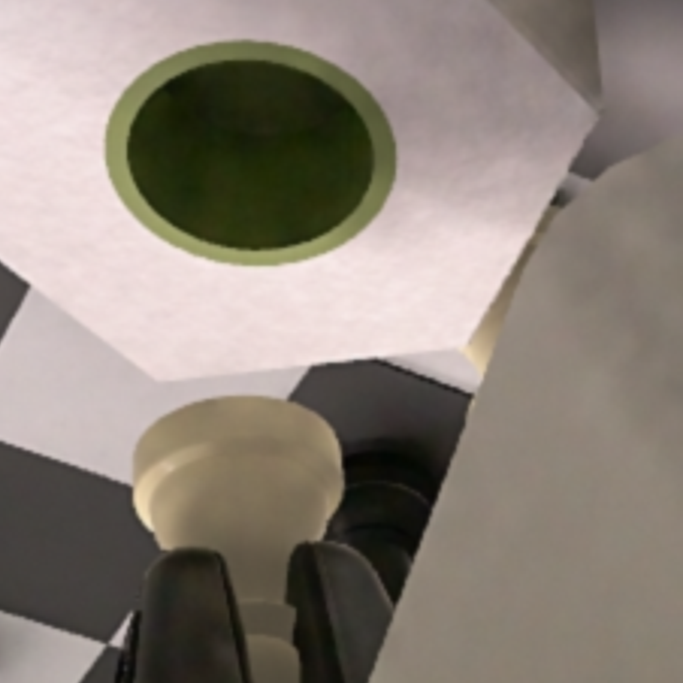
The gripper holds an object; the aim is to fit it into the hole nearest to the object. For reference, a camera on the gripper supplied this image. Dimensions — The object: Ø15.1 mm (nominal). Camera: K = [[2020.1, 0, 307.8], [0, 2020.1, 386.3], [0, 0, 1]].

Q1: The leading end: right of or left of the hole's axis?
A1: right
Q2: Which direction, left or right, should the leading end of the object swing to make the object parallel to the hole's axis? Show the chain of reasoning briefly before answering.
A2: Leading end at [236, 454]
10 mm back along its center line: [244, 572]
If it were straight, that would be at [226, 562]
The difference has a component of 18.2 px right
At about 14.4 px/mm, that's 18.2 / 14.4 = 1.3 mm
Its tail end leans asin(1.3 / 10) = 7° that way, so its leading end points left
Answer: right
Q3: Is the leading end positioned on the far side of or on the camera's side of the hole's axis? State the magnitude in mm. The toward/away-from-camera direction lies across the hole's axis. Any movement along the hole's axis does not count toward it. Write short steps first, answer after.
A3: Leading end at [236, 454], hole at [250, 159]
Gap along the axis ≈ 20.4 mm
Pushed straight in, it lands at [252, 263]
Its miss has a component of 103.4 px away from the camera
Scale that way ≈ 9.64 px/mm
Offset = 103.4 / 9.64 = 10.7 mm
Answer: far side, 10.7 mm
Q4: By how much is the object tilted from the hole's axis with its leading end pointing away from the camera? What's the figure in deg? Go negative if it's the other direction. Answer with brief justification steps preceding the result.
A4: If it were straight, the object would be seen about 49° from end-on
It's seen about 55° from end-on
Its tail end leans 55 - 49 = 6° away from the camera, so its leading end points towards the camera
Answer: -6
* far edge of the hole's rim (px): [242, 250]
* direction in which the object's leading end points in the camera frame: [-0.08, -0.80, 0.60]
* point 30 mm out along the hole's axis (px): [223, 456]
